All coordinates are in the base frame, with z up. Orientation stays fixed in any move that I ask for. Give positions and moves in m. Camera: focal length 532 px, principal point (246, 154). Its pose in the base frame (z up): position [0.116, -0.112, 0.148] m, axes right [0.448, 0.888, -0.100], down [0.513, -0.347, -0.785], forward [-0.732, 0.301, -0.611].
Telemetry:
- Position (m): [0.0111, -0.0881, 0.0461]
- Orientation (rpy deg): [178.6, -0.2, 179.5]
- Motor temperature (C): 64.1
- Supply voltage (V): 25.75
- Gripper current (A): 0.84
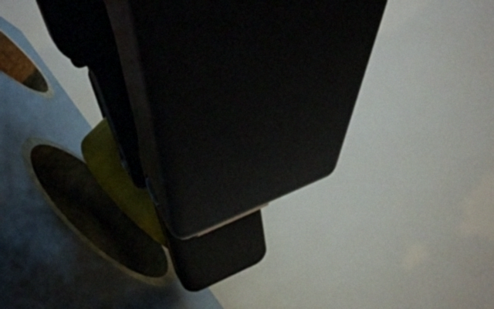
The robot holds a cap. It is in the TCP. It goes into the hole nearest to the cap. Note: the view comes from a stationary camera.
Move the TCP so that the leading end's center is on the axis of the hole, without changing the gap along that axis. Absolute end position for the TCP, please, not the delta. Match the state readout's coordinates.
[0.0143, -0.0924, 0.0535]
